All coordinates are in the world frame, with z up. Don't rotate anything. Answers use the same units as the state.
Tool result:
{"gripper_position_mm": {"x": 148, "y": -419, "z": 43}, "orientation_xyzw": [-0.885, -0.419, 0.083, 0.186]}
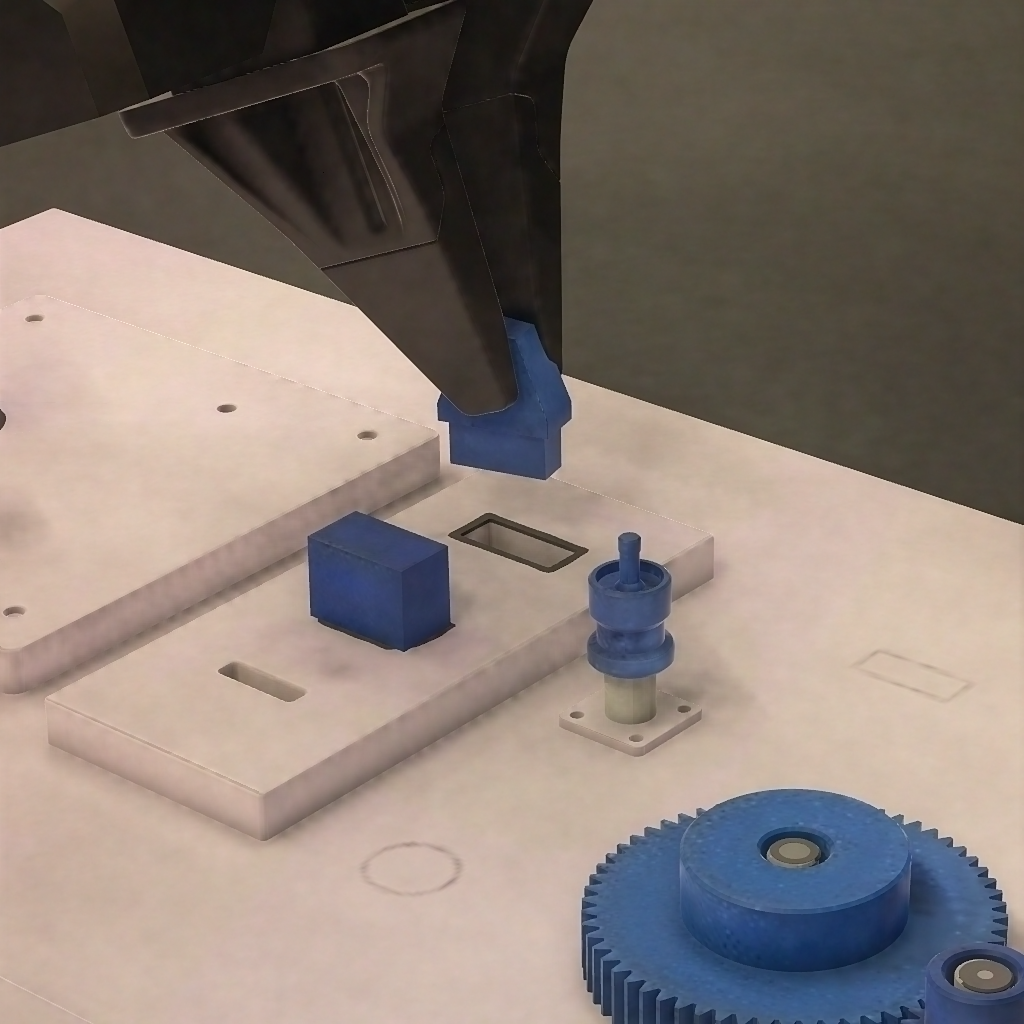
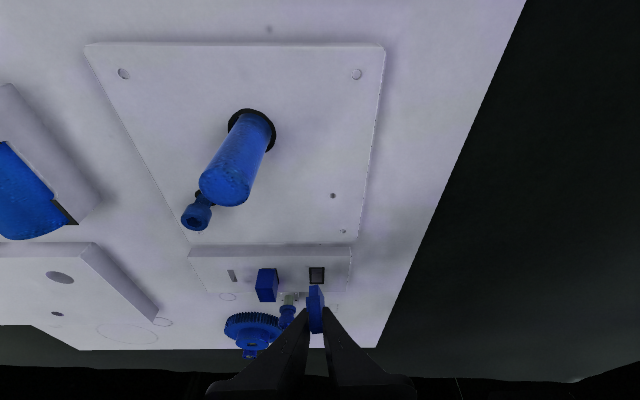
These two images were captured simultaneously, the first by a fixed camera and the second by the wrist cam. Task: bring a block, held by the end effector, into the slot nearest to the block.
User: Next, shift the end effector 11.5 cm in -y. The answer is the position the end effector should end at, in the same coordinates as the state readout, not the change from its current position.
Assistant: {"x": 148, "y": -534, "z": 43}
